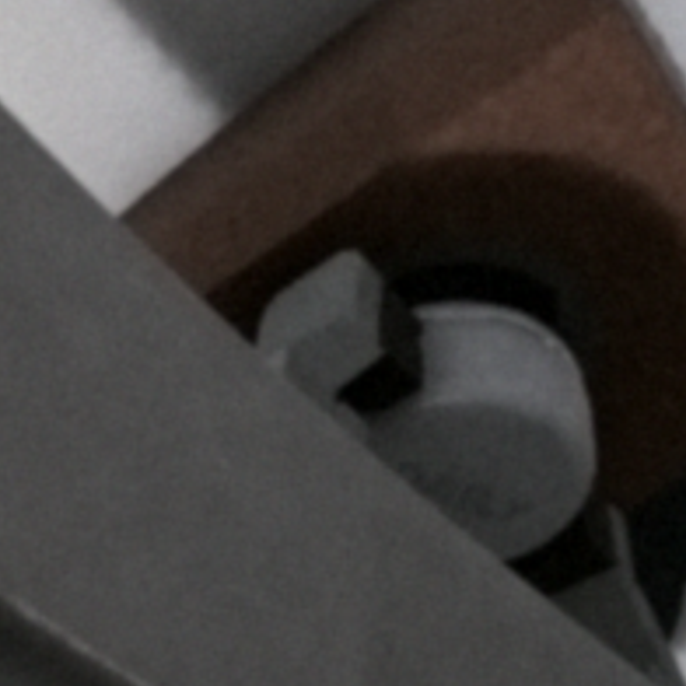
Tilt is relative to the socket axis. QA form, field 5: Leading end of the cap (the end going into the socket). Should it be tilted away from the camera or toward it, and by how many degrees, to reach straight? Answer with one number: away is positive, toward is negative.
-6°

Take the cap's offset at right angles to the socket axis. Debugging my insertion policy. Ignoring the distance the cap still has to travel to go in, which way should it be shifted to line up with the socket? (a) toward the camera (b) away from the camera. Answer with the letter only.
b

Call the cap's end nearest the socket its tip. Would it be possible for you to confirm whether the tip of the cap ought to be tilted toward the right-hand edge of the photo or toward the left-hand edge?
It ought to be tilted toward the left-hand edge.
